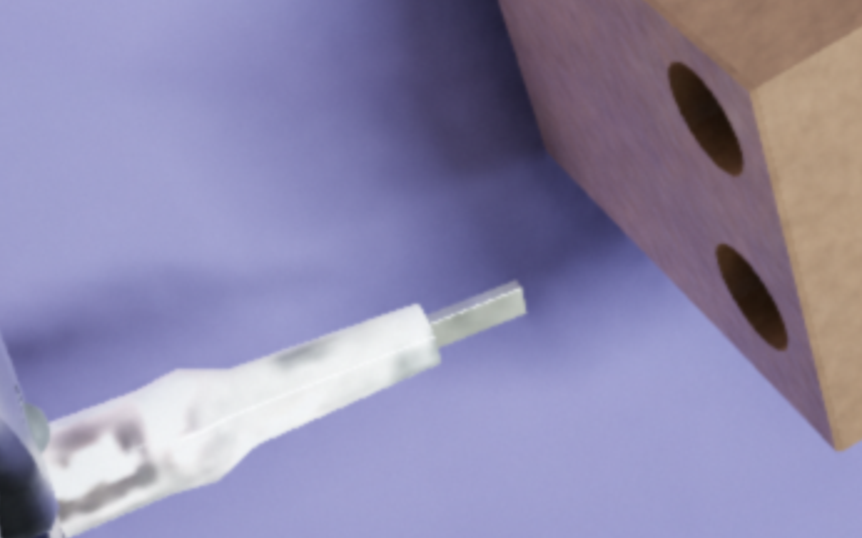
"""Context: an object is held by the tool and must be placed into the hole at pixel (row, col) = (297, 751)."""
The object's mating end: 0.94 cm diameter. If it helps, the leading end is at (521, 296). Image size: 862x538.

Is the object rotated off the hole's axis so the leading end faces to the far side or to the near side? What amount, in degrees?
0°

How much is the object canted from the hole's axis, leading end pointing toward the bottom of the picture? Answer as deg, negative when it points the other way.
9

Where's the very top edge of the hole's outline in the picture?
(718, 243)

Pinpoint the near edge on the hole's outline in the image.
(767, 289)

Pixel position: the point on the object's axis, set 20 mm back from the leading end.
(296, 385)

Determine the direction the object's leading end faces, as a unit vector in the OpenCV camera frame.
[0.92, -0.33, 0.19]

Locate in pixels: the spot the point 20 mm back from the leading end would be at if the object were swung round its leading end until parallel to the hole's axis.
(312, 419)

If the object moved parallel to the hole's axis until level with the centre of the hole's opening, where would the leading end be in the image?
(692, 195)

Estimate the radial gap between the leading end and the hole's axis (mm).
10
